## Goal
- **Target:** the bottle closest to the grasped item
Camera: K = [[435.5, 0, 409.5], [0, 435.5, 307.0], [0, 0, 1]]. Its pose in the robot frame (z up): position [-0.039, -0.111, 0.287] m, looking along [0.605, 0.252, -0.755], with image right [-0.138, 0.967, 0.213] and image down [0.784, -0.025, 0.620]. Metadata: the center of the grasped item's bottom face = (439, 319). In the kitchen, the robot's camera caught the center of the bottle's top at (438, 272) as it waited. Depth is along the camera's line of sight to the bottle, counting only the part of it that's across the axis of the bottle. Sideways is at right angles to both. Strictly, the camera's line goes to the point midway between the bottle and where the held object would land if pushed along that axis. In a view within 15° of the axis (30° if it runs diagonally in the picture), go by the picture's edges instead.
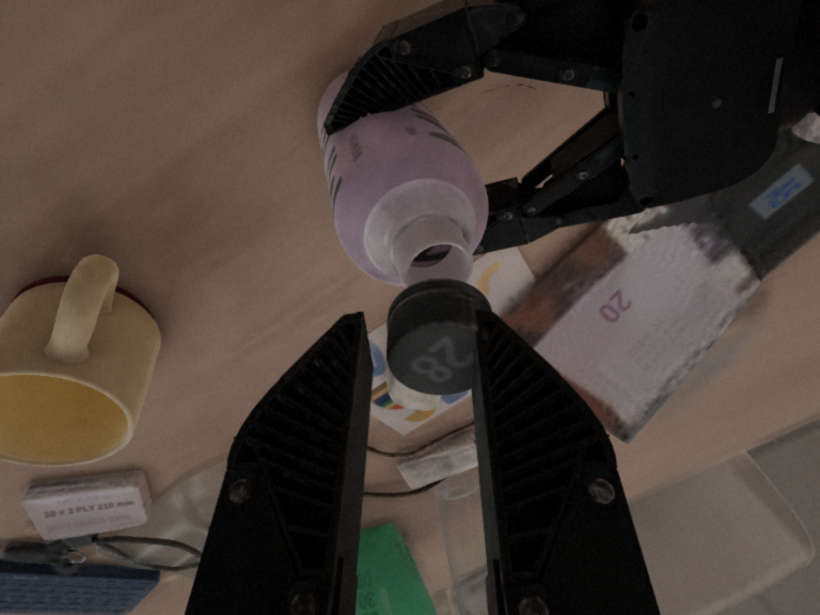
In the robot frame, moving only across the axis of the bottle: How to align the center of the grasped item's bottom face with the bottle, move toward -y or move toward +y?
+y
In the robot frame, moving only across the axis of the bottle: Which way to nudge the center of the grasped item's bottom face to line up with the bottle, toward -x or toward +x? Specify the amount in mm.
-x, 1.6 mm
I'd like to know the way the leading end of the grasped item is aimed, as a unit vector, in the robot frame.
[-0.06, 0.23, -0.97]
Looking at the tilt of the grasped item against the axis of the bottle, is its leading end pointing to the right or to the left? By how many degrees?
Right, 13°
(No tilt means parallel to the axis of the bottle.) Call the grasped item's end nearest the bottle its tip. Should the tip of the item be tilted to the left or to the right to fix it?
The tip should be tilted to the left.
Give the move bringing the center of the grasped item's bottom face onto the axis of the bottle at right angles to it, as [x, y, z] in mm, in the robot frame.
[-1.6, 5.5, 0.0]
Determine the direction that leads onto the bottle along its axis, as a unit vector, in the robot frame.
[0.00, 0.00, -1.00]
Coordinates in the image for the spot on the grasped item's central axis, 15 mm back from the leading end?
(441, 356)
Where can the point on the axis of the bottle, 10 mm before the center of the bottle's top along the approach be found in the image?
(447, 290)
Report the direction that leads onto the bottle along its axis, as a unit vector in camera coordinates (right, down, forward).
[-0.21, -0.62, 0.76]
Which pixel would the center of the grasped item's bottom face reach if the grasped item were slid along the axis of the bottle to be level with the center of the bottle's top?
(422, 276)
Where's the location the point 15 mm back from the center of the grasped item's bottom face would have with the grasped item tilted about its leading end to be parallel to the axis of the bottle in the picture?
(454, 354)
